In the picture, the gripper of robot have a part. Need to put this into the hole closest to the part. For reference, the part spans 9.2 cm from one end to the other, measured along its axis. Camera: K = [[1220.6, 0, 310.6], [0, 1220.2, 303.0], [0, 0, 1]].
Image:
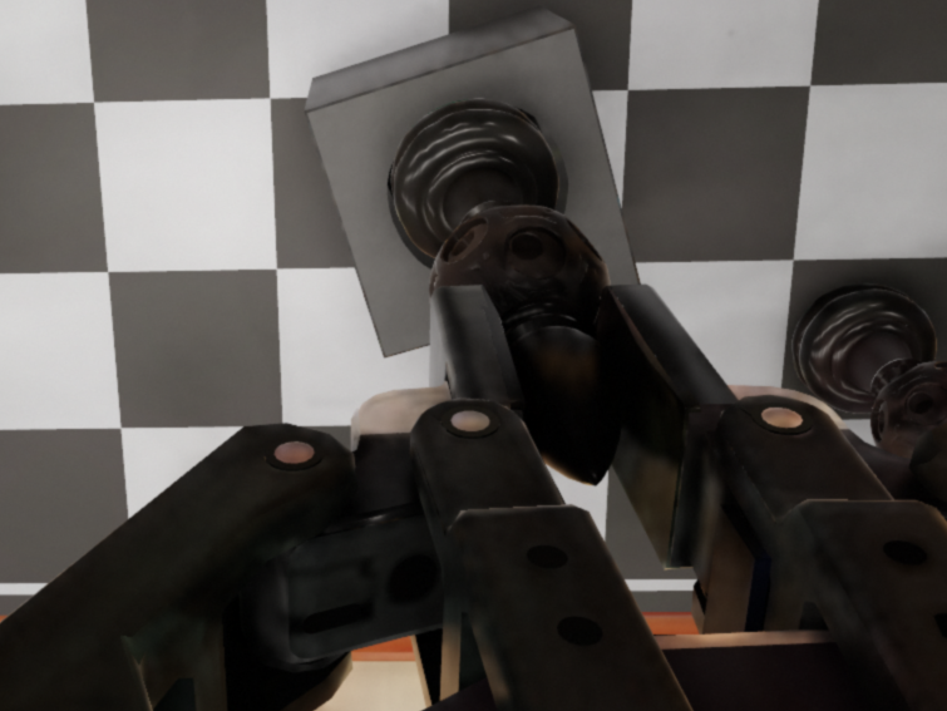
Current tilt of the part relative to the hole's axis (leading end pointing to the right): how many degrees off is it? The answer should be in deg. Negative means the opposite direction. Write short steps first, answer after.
Leading end at [467, 172]
50 mm back along its center line: [520, 310]
If it were straight, that would be at [498, 244]
The difference has a component of 27.1 px to the right
At about 6.95 px/mm, that's 27.1 / 6.95 = 3.9 mm
Its back end leans asin(3.9 / 50) = 4° that way, so its leading end points to the left
Answer: -4
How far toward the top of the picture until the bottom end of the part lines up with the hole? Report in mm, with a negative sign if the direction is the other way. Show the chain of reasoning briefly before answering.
Leading end at [467, 172], hole at [478, 192]
Gap along the axis ≈ 4.8 mm
Pushed straight in, it lands at [465, 167]
Its miss has a component of 25.5 px toward the top of the picture
Scale that way ≈ 5.28 px/mm
Offset = 25.5 / 5.28 = 4.8 mm
Answer: -4.8
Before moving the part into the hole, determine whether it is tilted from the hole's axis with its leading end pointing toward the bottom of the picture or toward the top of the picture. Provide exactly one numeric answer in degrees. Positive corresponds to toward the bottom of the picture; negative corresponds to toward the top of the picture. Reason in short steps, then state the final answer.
Leading end at [467, 172]
50 mm back along its center line: [520, 310]
If it were straight, that would be at [498, 244]
The difference has a component of 68.5 px toward the bottom of the picture
At about 6.63 px/mm, that's 68.5 / 6.63 = 10.3 mm
Its back end leans asin(10.3 / 50) = 12° that way, so its leading end points toward the top of the picture
Answer: -12
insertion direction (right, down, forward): [0.04, -0.31, 0.95]
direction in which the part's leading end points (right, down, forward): [-0.04, -0.50, 0.87]
